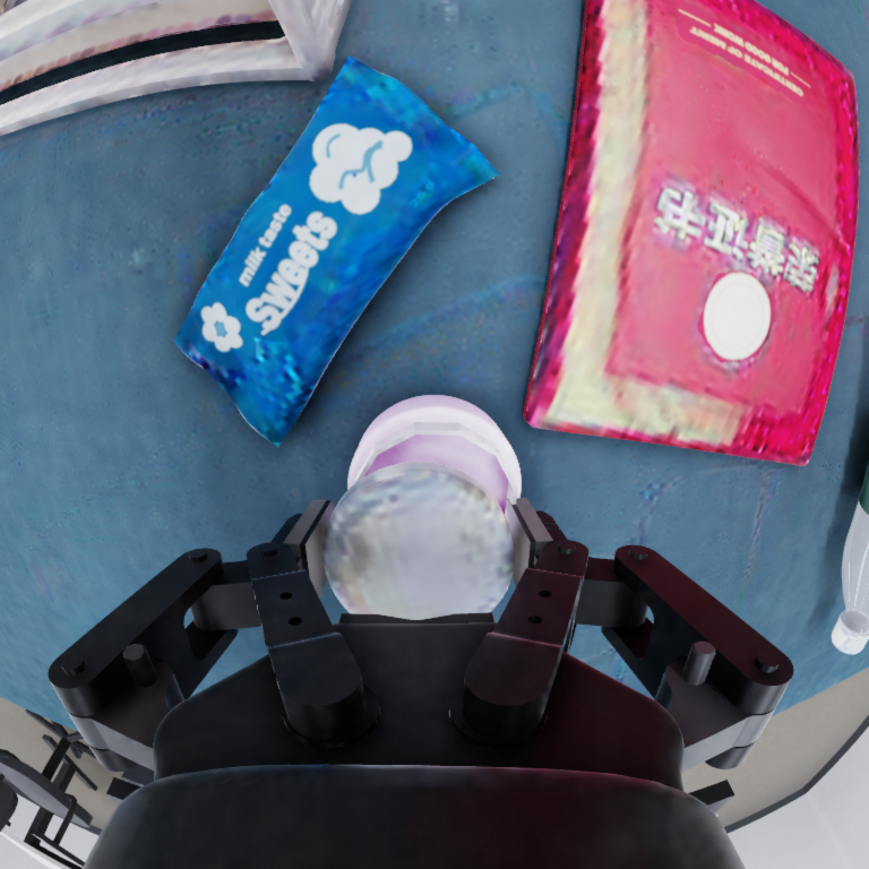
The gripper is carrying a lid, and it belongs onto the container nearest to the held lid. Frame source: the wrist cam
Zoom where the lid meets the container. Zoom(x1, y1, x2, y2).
zoom(310, 360, 680, 730)
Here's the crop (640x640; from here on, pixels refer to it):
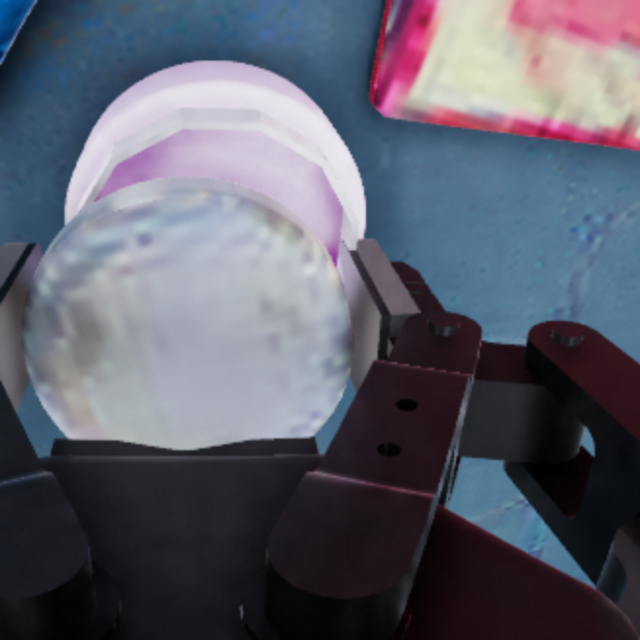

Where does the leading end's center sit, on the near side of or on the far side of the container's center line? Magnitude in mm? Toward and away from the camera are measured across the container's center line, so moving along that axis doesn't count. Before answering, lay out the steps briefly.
Leading end at [188, 329], container at [216, 255]
Gap along the axis ≈ 5.5 mm
Pushed straight on, it lands at [187, 313]
Its miss has a component of 56.9 px to the far side
Scale that way ≈ 4.51 px/mm
Offset = 56.9 / 4.51 = 12.6 mm
=> far side, 12.6 mm

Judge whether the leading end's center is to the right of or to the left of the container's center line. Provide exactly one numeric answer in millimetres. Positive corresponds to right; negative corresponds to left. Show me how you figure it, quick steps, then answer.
Leading end at [188, 329], container at [216, 255]
Gap along the axis ≈ 5.5 mm
Pushed straight on, it lands at [187, 313]
Its miss has a component of 31.0 px left
Scale that way ≈ 5.28 px/mm
Offset = 31.0 / 5.28 = 5.9 mm
=> -5.9

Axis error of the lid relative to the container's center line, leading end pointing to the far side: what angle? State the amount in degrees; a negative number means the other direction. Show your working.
If it were straight, the lid would be seen about 34° from end-on
It's seen about 28° from end-on
Its tail end leans 34 - 28 = 6° to the near side, so its leading end points to the far side
=> 6

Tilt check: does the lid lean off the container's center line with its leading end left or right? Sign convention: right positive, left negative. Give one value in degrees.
0
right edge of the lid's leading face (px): [348, 321]
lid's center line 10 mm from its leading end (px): [187, 355]
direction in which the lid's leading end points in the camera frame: [-0.03, -0.22, 0.97]
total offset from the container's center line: 13.9 mm
